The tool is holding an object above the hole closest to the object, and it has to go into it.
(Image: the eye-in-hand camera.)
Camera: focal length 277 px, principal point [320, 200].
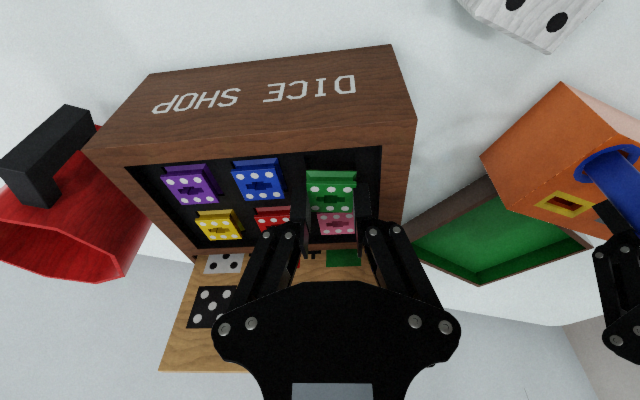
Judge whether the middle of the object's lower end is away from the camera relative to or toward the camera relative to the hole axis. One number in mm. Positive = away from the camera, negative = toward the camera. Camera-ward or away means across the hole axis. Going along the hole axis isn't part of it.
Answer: 0
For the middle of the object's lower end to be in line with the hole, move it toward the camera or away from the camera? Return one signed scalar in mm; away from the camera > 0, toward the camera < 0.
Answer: 0
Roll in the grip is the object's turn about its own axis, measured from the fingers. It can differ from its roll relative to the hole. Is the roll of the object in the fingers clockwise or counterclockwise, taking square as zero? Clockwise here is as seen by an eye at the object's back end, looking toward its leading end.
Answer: Clockwise
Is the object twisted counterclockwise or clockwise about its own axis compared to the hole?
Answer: Clockwise
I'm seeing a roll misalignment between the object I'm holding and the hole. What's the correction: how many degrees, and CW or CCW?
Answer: 8° CCW
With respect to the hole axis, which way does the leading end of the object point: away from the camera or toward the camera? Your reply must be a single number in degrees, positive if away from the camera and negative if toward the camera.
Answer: -4
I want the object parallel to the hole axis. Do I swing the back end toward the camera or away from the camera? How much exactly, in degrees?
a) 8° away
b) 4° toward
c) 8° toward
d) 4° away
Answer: b
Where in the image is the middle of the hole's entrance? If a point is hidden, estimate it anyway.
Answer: [331, 172]
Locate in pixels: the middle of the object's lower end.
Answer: [330, 183]
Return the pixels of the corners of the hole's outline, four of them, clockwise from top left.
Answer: [303, 155], [355, 151], [356, 187], [311, 190]
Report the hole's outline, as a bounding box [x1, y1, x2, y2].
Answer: [303, 151, 356, 190]
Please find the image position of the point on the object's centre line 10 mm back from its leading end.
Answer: [330, 197]
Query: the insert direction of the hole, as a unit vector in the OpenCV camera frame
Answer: [0.03, -0.76, 0.65]
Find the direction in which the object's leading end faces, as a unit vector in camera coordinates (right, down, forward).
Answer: [0.02, -0.80, 0.60]
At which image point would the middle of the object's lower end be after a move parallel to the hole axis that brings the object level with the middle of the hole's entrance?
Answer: [330, 172]
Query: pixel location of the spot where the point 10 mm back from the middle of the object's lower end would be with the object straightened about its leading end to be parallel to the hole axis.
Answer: [330, 197]
